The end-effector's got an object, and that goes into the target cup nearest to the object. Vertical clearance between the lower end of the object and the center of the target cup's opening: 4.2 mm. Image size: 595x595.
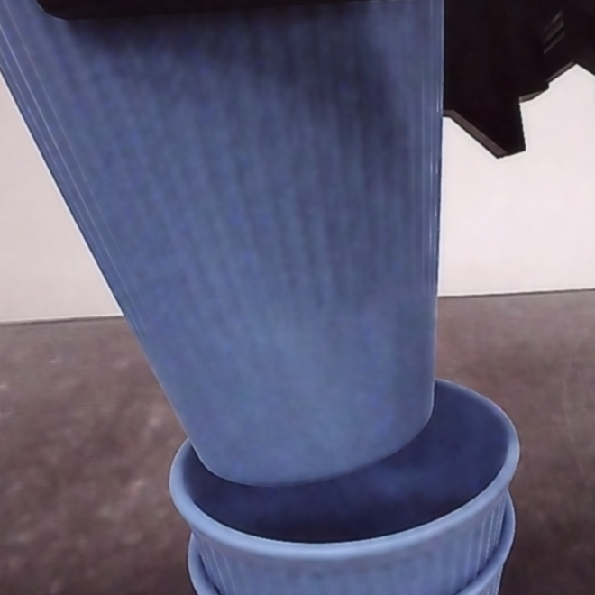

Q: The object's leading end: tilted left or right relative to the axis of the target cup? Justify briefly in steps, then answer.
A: Leading end at [321, 419]
50 mm back along its center line: [278, 209]
If it were straight, that would be at [301, 207]
The difference has a component of 24.2 px left
At about 4.96 px/mm, that's 24.2 / 4.96 = 4.9 mm
Its back end leans asin(4.9 / 50) = 6° that way, so its leading end points right
=> right
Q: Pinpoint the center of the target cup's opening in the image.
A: [354, 432]
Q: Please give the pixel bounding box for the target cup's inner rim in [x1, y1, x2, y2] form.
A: [183, 374, 507, 541]
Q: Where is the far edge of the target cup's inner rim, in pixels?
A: [346, 374]
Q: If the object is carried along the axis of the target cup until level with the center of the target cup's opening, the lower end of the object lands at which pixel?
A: [323, 433]
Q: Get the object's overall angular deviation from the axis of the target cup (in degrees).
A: 6 deg
